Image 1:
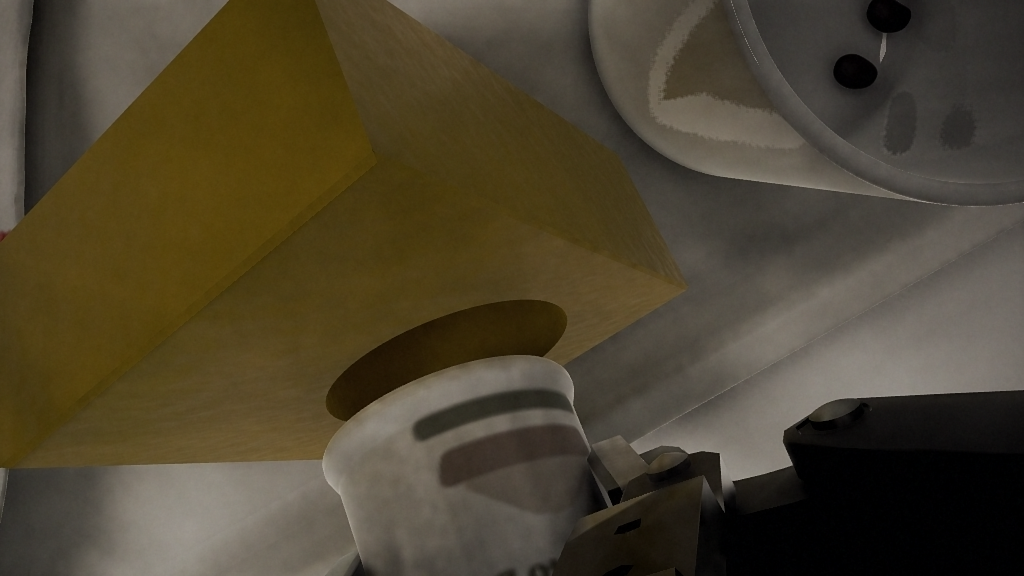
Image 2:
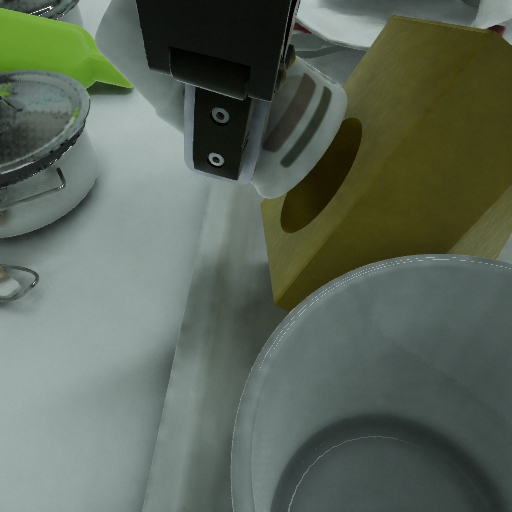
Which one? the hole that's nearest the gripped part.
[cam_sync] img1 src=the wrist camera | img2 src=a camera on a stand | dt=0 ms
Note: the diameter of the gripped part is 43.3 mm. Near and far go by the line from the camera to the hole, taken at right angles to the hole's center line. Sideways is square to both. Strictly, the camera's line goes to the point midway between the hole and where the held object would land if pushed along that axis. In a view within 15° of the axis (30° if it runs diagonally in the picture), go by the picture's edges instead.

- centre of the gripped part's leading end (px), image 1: (449, 422)
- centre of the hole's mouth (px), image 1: (450, 366)
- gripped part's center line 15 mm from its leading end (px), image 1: (479, 506)
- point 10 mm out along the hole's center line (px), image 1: (470, 417)
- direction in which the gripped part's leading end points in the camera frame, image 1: [-0.36, -0.81, 0.47]
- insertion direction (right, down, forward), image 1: [-0.37, -0.84, 0.39]
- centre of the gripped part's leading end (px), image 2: (301, 144)
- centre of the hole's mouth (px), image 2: (317, 175)
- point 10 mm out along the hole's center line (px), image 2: (294, 160)
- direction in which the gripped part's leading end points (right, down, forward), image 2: [0.79, 0.48, 0.37]
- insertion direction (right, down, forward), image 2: [0.84, 0.45, 0.31]
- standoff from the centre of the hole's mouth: 11 mm
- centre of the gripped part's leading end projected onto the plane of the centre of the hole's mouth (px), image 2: (327, 161)
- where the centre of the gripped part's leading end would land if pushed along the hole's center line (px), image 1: (428, 365)
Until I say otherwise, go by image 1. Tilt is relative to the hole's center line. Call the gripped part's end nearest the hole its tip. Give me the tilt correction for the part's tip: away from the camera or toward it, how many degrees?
Toward the camera, 5°
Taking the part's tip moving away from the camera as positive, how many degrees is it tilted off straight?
5°
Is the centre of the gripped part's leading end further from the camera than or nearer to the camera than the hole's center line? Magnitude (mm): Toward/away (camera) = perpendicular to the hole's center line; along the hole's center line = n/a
4 mm nearer
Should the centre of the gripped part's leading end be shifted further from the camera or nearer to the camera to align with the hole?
further
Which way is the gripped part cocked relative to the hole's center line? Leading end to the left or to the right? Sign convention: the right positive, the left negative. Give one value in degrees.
0
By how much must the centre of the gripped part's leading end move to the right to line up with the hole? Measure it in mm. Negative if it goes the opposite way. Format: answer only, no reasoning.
4
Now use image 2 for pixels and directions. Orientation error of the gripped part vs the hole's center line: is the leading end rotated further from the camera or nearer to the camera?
further
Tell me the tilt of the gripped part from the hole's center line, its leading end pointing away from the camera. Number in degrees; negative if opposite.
3
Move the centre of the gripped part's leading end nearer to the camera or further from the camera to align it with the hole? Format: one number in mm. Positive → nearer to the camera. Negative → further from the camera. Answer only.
0
